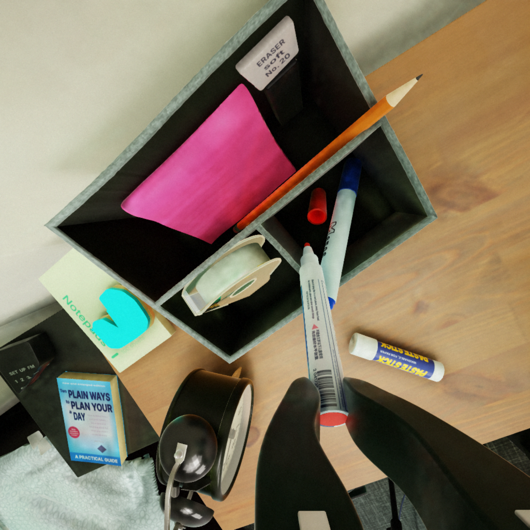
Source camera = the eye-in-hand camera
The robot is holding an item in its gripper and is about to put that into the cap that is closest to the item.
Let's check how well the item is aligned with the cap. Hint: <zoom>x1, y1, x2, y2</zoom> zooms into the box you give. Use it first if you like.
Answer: <zoom>260, 180, 360, 280</zoom>
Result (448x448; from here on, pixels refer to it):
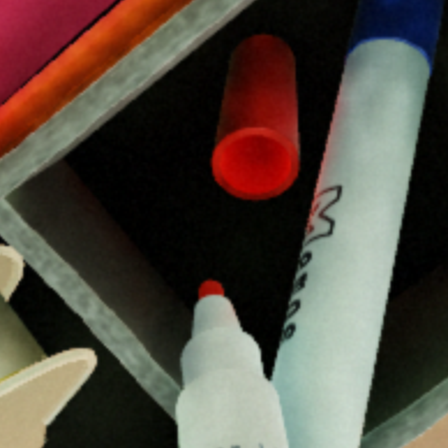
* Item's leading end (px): [210, 287]
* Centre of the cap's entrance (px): [255, 164]
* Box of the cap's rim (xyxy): [220, 134, 290, 193]
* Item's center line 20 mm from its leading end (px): [221, 366]
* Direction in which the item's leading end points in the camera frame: [0.02, -0.65, 0.76]
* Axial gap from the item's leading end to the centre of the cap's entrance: 2.9 cm
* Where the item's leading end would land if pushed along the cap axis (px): [220, 183]
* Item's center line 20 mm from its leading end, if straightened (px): [202, 369]

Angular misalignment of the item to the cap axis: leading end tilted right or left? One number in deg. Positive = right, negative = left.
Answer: -8.3

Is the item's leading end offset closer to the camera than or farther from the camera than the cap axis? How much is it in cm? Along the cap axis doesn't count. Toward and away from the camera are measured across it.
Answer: 0.4 cm farther

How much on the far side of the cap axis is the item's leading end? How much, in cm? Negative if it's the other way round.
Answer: 0.4

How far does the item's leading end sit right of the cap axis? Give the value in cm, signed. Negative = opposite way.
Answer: -0.6

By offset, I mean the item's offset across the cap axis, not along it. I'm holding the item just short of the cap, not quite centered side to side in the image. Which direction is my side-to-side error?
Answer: Leftward.

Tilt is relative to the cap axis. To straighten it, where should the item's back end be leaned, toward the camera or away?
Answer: It should be leaned away from the camera.
